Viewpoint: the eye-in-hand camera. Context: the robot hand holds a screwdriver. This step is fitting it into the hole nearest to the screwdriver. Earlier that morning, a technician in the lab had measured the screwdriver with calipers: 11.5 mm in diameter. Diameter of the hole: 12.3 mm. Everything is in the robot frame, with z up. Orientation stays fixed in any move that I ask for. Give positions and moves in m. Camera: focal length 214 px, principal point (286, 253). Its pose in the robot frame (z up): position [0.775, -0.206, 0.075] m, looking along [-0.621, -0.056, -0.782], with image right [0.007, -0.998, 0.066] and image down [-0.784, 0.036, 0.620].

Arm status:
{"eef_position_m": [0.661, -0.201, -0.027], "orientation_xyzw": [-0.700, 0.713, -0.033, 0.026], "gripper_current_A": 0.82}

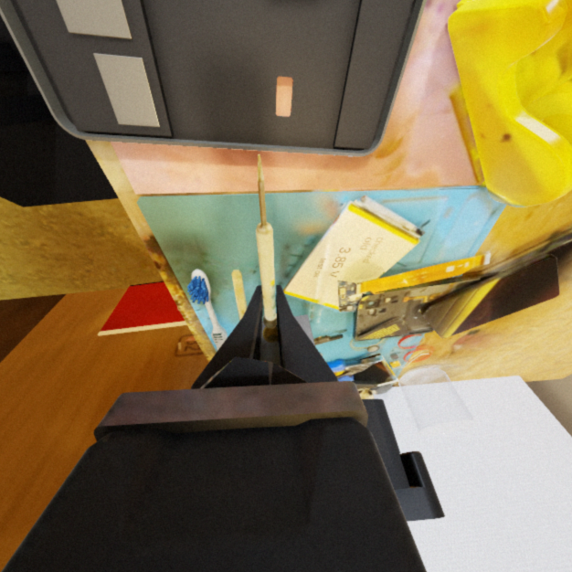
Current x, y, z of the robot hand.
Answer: [0.661, -0.201, -0.027]
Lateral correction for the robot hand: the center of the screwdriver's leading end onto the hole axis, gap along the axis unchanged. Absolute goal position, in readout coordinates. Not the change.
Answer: [0.660, -0.202, -0.021]
